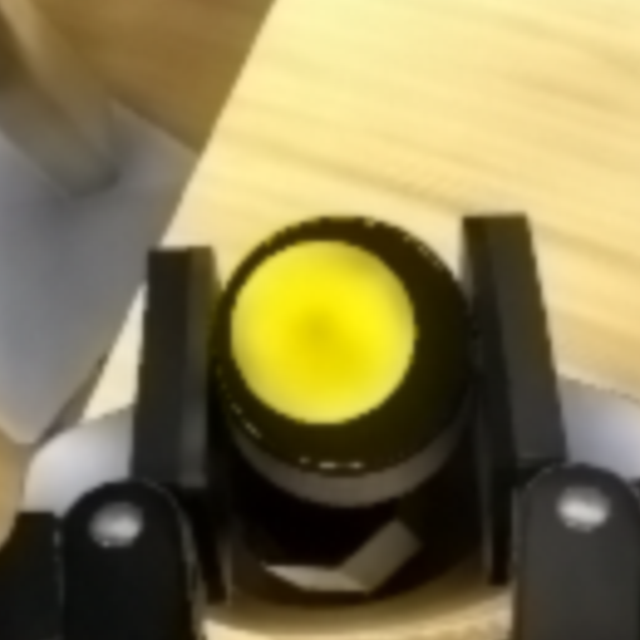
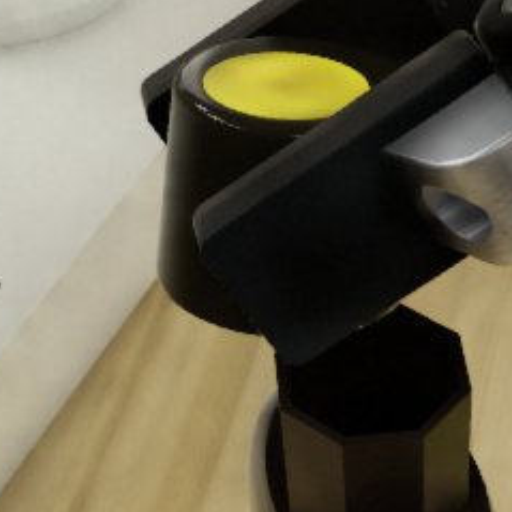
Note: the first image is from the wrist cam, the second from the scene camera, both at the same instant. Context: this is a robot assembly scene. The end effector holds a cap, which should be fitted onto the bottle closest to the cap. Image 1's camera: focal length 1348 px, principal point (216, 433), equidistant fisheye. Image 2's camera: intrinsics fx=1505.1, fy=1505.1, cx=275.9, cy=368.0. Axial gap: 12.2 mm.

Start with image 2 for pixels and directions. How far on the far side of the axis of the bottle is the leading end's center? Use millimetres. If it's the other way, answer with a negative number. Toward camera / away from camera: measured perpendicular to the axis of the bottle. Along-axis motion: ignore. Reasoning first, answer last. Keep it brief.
Image 2: leading end at (282, 272), bottle at (371, 370)
Image 1: leading end at (346, 376), bottle at (307, 476)
Let g be the gap along the axis, d the offset away from image 2's camera, and s the offset to the right in image 2
s ≈ -10.7 mm
In image 2 it looks 12.9 mm out along the axis: 0.69 g + 0.72 d + 0.03 s = 12.9
In image 1 it looks 4.3 mm out along the axis: 0.32 g - 0.79 d - 0.53 s = 4.3
Solving: g = 12.2 mm, d = 6.7 mm
Final answer: 6.7
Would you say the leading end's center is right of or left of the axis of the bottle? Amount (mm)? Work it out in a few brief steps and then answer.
Leading end at (282, 272), bottle at (371, 370)
Gap along the axis ≈ 12.2 mm
Pushed straight on, it lands at (288, 339)
Its miss has a component of 81.4 px left
Scale that way ≈ 7.63 px/mm
Offset = 81.4 / 7.63 = 10.7 mm
Final answer: left, 10.7 mm
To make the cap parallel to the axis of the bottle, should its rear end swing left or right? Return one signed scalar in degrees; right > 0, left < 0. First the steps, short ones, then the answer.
Leading end at (282, 272)
20 mm back along its center line: (290, 127)
If it were straight, that would be at (271, 146)
The difference has a component of 20.3 px right
At about 8.44 px/mm, that's 20.3 / 8.44 = 2.4 mm
Its rear end leans asin(2.4 / 20) = 7° that way, so its leading end points left
Final answer: -7
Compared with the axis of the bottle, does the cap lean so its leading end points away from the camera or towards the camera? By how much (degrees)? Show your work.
Leading end at (282, 272)
20 mm back along its center line: (290, 127)
If it were straight, that would be at (271, 146)
The difference has a component of 22.3 px away from the camera
At about 5.18 px/mm, that's 22.3 / 5.18 = 4.3 mm
Its rear end leans asin(4.3 / 20) = 12° that way, so its leading end points towards the camera
Final answer: towards, 12°
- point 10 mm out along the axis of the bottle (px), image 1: (288, 459)
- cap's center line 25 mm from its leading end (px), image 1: (342, 344)
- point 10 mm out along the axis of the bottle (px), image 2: (369, 315)
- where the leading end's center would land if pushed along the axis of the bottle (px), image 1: (366, 402)
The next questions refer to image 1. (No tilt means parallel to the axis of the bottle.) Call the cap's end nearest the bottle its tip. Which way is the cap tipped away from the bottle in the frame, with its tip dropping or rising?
rising
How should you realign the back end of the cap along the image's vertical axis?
Tilt it up
